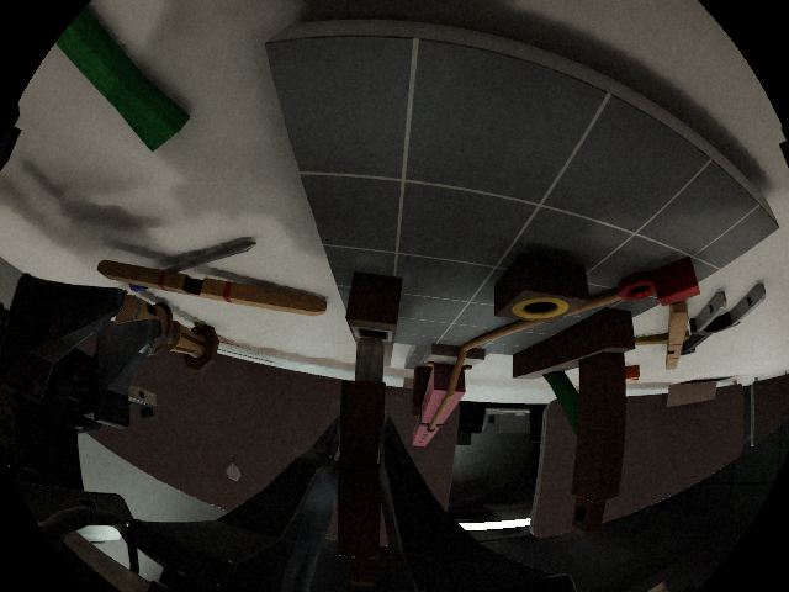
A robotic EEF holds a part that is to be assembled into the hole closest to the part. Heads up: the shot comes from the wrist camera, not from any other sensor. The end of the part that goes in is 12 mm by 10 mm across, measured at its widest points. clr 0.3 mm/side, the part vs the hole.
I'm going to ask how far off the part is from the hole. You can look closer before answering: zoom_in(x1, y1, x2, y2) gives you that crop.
zoom_in(250, 270, 430, 450)
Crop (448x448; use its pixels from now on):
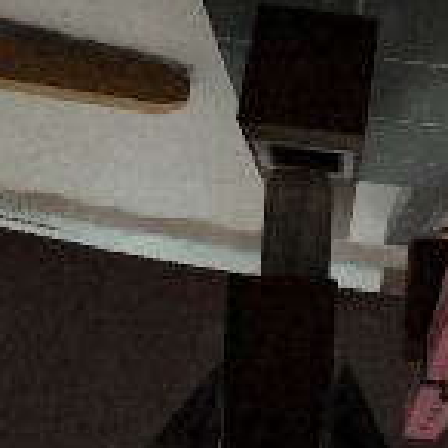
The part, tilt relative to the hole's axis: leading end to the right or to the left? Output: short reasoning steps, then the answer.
Leading end at (301, 174)
30 mm back along its center line: (292, 370)
If it were straight, that would be at (273, 369)
The difference has a component of 18.7 px to the right
At about 6.82 px/mm, that's 18.7 / 6.82 = 2.7 mm
Its tail end leans asin(2.7 / 30) = 5° that way, so its leading end points to the left
=> Left
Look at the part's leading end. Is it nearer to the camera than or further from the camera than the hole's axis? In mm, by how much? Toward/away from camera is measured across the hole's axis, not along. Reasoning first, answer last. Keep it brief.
Leading end at (301, 174), hole at (304, 160)
Gap along the axis ≈ 3.3 mm
Pushed straight in, it lands at (305, 153)
Its miss has a component of 7.1 px nearer to the camera
Scale that way ≈ 1.52 px/mm
Offset = 7.1 / 1.52 = 4.7 mm
=> 4.7 mm nearer
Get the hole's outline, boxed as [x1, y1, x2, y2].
[266, 144, 340, 174]
